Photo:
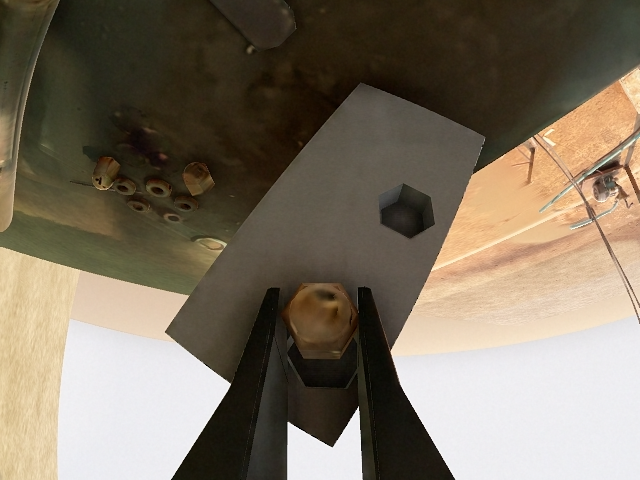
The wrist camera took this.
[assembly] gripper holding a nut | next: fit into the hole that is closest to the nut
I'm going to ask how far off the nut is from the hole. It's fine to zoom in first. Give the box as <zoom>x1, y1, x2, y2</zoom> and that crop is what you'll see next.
<zoom>260, 240, 450, 430</zoom>
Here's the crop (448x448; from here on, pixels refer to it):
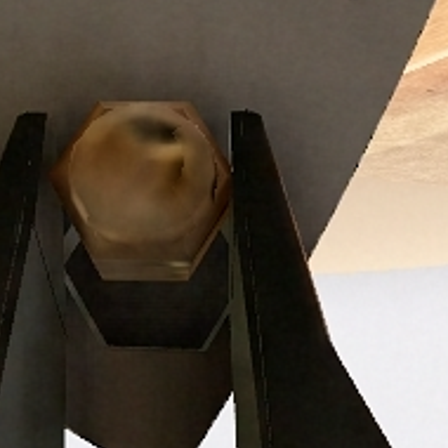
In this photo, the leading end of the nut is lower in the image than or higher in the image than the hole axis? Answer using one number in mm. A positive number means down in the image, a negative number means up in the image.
-5.2
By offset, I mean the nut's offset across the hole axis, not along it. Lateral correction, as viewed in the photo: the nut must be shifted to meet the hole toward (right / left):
Right
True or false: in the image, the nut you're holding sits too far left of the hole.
True
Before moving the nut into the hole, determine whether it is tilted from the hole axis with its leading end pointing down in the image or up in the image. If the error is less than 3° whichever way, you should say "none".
Down
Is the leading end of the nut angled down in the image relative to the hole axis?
Yes
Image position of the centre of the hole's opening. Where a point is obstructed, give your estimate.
(154, 261)
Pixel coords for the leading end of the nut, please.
(147, 212)
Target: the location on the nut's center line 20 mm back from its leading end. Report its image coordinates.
(139, 162)
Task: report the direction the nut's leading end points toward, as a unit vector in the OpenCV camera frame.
[0.04, 0.49, 0.87]
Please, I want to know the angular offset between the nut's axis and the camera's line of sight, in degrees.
14°
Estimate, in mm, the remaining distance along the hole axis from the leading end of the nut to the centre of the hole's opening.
Unclear when looking along the axis: about 3 to 14 mm. A side view would help.
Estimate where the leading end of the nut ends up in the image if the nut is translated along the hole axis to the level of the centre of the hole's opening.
(147, 220)
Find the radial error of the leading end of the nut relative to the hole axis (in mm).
5.3 mm
